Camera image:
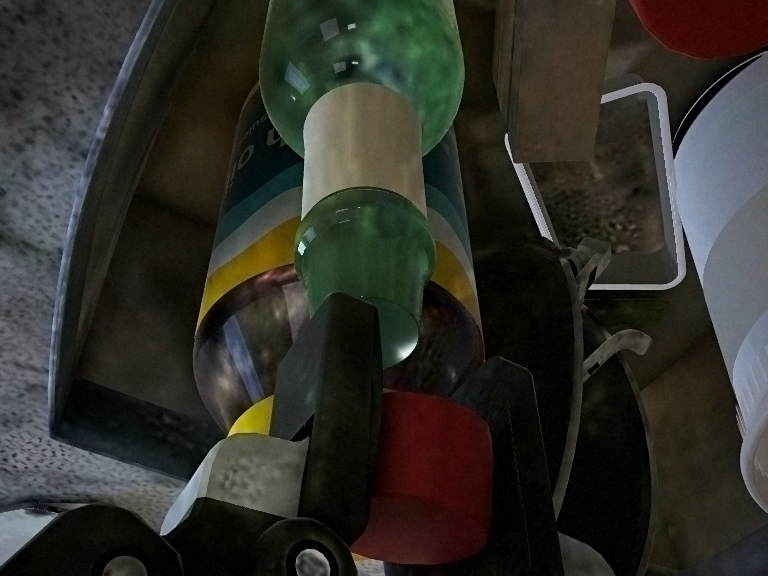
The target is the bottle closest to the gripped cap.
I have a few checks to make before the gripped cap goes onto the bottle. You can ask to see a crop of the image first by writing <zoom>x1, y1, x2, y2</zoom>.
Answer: <zoom>190, 136, 630, 576</zoom>
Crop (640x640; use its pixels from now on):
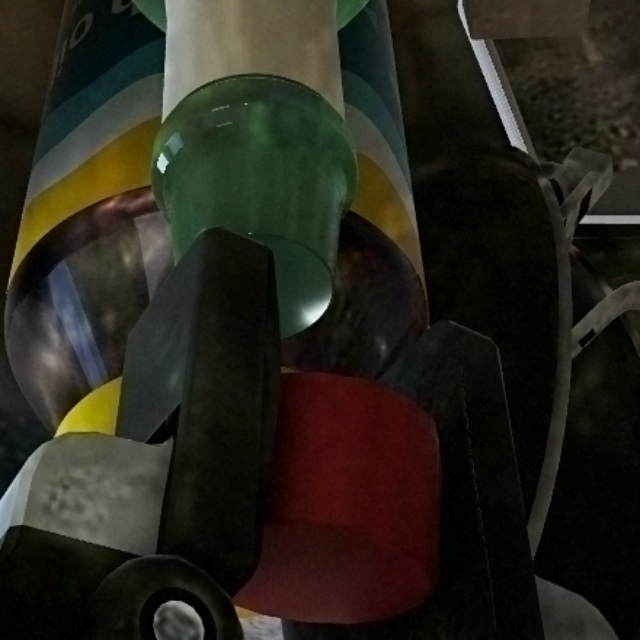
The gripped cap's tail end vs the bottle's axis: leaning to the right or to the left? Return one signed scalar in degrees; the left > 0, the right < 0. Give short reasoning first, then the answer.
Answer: Leading end at (321,433)
10 mm back along its center line: (311,528)
If it were straight, that would be at (326,521)
The difference has a component of 14.4 px to the left
At about 10.81 px/mm, that's 14.4 / 10.81 = 1.3 mm
Its tail end leans asin(1.3 / 10) = 7° that way, so its leading end points to the right
Final answer: 7
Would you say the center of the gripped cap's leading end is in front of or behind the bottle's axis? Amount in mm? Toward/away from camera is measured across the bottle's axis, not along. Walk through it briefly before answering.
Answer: Leading end at (321,433), bottle at (256,290)
Gap along the axis ≈ 21.6 mm
Pushed straight on, it lands at (312,275)
Its miss has a component of 13.9 px toward the viewer
Scale that way ≈ 6.23 px/mm
Offset = 13.9 / 6.23 = 2.2 mm
Final answer: 2.2 mm in front
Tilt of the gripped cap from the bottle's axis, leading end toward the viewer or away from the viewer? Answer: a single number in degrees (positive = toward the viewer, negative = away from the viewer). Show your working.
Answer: Leading end at (321,433)
10 mm back along its center line: (311,528)
If it were straight, that would be at (326,521)
The difference has a component of 8.8 px away from the viewer
At about 6.04 px/mm, that's 8.8 / 6.04 = 1.5 mm
Its tail end leans asin(1.5 / 10) = 9° that way, so its leading end points toward the viewer
Final answer: 9
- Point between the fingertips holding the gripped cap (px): (312,330)
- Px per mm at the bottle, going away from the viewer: 6.2
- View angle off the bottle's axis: 46°
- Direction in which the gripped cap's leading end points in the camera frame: [0.11, -0.78, 0.61]
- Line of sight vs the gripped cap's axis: 62°
